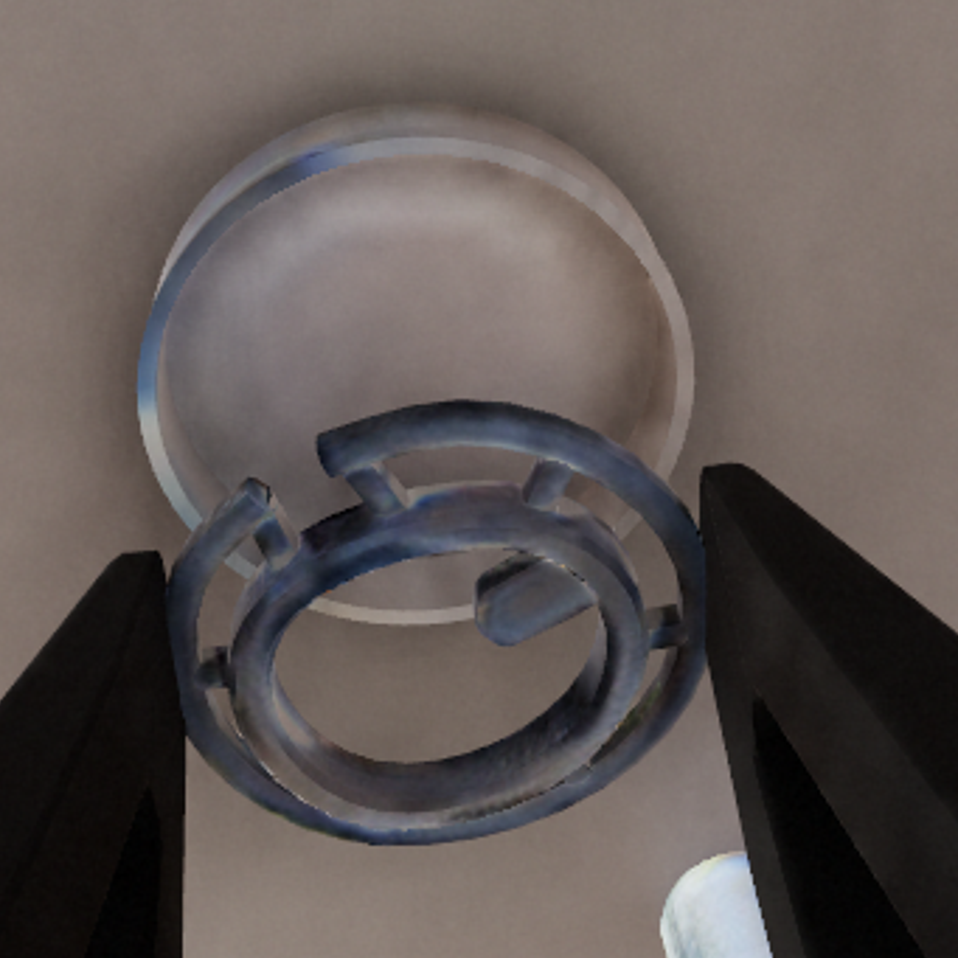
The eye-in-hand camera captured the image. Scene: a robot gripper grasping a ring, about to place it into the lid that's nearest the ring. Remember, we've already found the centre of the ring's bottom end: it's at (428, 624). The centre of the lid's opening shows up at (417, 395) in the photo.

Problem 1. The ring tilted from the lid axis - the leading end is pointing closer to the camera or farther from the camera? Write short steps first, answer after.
If it were straight, the ring would be seen about 39° from end-on
It's seen about 45° from end-on
Its back end leans 45 - 39 = 6° farther from the camera, so its leading end points closer to the camera
So: Closer
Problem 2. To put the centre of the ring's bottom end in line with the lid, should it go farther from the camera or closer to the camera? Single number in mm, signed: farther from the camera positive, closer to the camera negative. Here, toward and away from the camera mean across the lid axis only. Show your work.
Leading end at (428, 624), lid at (417, 395)
Gap along the axis ≈ 27.0 mm
Pushed straight in, it lands at (410, 415)
Its miss has a component of 19.4 px farther from the camera
Scale that way ≈ 10.17 px/mm
Offset = 19.4 / 10.17 = 1.9 mm
So: -1.9
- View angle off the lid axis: 31°
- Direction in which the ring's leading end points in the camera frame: [-0.05, -0.44, 0.90]
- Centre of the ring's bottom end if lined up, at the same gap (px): (437, 600)
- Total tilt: 7°
